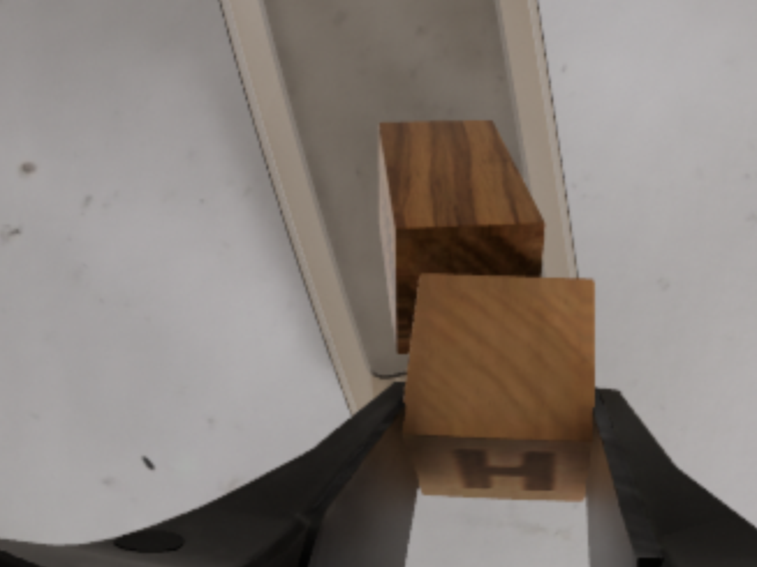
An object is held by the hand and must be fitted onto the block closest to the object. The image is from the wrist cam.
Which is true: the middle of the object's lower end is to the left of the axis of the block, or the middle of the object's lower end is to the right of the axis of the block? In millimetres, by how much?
6 mm right
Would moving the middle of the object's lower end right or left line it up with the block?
left
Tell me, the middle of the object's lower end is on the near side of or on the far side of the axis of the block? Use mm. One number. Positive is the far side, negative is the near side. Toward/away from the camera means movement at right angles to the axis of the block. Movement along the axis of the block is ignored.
-1
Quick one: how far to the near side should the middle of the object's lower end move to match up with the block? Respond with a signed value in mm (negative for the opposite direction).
-1
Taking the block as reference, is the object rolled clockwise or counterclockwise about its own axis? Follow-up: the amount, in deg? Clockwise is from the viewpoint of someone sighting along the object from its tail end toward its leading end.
7 degrees counterclockwise
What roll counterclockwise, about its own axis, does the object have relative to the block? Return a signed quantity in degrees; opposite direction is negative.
7
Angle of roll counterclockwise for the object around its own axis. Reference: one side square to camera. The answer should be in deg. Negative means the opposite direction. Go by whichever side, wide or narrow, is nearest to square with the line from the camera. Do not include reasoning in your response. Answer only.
3
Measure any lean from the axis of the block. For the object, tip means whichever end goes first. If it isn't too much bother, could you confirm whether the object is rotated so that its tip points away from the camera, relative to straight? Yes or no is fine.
No
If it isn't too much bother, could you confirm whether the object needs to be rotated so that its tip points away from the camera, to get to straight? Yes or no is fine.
Yes
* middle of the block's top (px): (469, 291)
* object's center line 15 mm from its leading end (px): (504, 394)
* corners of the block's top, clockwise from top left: (394, 227), (547, 222), (536, 347), (396, 356)
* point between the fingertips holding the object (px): (503, 375)
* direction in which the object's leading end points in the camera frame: [0.03, -0.80, 0.60]
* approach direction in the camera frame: [-0.22, -0.45, 0.86]
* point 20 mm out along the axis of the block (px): (486, 349)
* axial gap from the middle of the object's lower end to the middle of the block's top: 15 mm
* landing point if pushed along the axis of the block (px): (494, 278)
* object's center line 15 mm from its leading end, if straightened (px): (526, 368)
